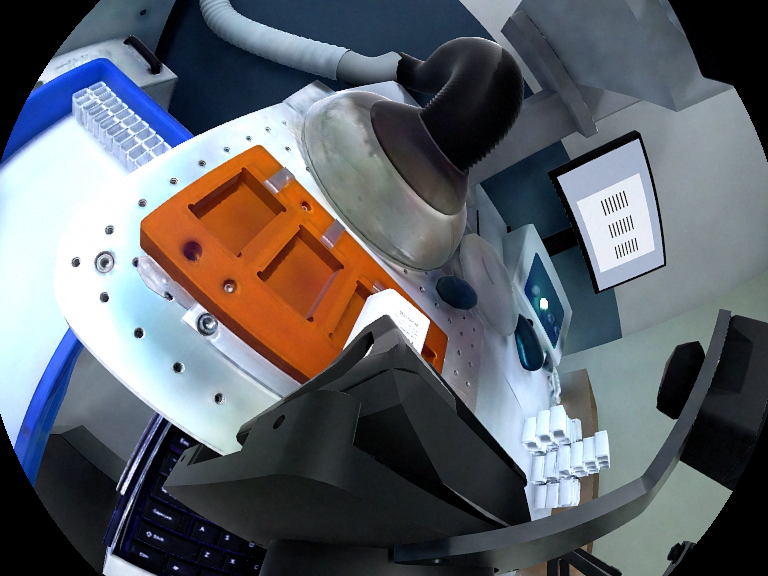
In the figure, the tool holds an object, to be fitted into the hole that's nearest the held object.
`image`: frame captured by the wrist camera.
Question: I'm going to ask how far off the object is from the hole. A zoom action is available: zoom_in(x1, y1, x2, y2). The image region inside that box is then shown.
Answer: zoom_in(210, 210, 490, 490)
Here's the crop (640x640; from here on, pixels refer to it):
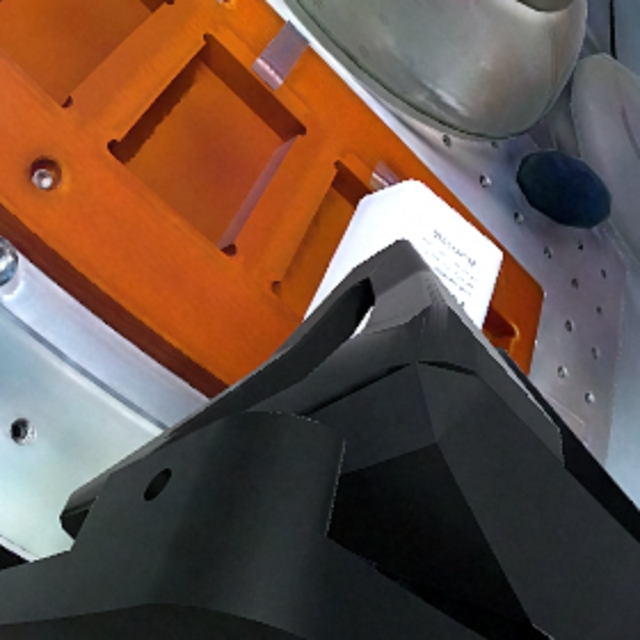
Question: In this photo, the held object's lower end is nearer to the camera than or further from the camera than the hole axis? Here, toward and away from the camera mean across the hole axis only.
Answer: nearer
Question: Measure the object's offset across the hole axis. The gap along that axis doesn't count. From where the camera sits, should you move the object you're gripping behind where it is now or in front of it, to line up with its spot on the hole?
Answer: Behind
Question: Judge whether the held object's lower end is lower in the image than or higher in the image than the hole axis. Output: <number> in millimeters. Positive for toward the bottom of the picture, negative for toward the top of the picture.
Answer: +12.8
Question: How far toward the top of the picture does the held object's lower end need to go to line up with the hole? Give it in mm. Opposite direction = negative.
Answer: +12.8
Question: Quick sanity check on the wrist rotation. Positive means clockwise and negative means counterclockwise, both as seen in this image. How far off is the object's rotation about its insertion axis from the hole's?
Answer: -4°
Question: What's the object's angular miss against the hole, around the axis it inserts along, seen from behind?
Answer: 4 degrees counterclockwise
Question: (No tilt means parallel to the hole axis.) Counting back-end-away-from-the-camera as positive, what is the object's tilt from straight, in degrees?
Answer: -9 degrees
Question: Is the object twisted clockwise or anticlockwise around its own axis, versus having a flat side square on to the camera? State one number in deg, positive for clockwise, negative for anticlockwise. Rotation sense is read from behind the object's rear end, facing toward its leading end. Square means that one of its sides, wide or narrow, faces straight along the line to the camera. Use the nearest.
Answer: +35
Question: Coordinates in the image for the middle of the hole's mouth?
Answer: [356, 263]
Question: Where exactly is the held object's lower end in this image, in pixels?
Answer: [372, 311]
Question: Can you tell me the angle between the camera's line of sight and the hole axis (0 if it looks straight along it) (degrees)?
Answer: 45°
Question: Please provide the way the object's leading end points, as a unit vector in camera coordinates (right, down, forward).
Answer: [-0.62, 0.23, 0.75]
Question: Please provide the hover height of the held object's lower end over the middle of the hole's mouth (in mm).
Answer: 11.3 mm
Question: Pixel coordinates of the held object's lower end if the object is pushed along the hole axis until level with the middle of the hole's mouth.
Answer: [342, 319]
